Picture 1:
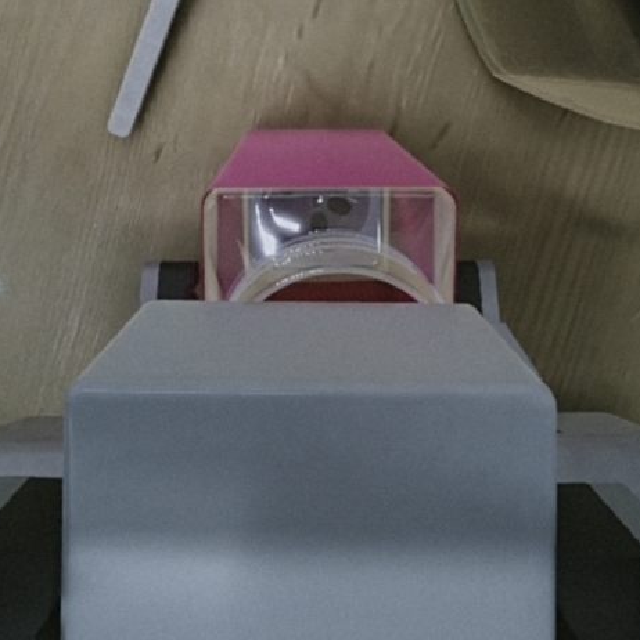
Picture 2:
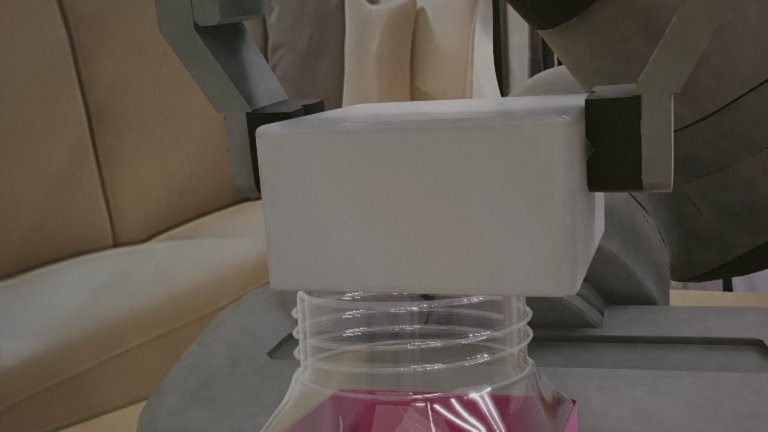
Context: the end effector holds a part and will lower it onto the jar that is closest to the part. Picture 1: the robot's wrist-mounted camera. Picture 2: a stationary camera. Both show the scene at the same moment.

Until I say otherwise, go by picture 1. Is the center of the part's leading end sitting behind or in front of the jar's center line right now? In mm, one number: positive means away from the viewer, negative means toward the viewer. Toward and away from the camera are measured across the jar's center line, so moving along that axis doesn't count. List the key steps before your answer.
Picture 1: leading end at (307, 471), jar at (339, 391)
Picture 2: leading end at (451, 257), jar at (410, 283)
Let g be the gap along the axis, d the offset away from picture 1's camera, and s the offset to the right in picture 1
s ≈ -6.1 mm
In picture 1 it looks 11.0 mm out along the axis: 0.53 g + 0.85 d + 0.05 s = 11.0
In picture 2 it looks 4.8 mm out along the axis: 0.99 g + 0.15 d + 0.03 s = 4.8
Solving: g = 3.3 mm, d = 11.2 mm
Answer: 11.2
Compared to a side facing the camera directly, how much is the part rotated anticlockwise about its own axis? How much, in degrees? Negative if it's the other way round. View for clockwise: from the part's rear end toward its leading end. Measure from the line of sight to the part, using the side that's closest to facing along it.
-1
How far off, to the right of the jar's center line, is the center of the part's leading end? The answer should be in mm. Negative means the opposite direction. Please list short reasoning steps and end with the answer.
Leading end at (307, 471), jar at (339, 391)
Gap along the axis ≈ 3.4 mm
Pushed straight on, it lands at (307, 456)
Its miss has a component of 36.5 px to the left
Scale that way ≈ 5.94 px/mm
Offset = 36.5 / 5.94 = 6.1 mm
Answer: -6.1
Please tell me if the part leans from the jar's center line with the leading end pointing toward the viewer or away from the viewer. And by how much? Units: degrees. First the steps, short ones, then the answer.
If it were straight, the part would be seen about 38° from end-on
It's seen about 32° from end-on
Its rear end leans 38 - 32 = 6° toward the viewer, so its leading end points away from the viewer
Answer: 6° away
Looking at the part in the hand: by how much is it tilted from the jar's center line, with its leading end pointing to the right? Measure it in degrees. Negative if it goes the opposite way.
1
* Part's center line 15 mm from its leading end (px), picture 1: (307, 540)
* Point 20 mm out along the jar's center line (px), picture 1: (350, 479)
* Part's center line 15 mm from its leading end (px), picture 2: (447, 182)
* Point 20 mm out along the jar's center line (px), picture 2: (405, 177)
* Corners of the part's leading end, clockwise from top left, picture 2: (265, 290), (366, 229), (605, 229), (576, 298)
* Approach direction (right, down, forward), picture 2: [0.05, 1.00, 0.08]
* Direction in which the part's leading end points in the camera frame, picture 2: [0.06, 0.98, 0.18]
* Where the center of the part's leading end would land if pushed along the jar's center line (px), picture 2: (452, 274)
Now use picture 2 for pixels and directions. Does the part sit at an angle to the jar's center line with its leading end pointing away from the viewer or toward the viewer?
Away
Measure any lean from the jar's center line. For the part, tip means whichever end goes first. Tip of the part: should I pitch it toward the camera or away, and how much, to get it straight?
Toward, 6°
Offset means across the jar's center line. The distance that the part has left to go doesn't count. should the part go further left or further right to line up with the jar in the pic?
further left
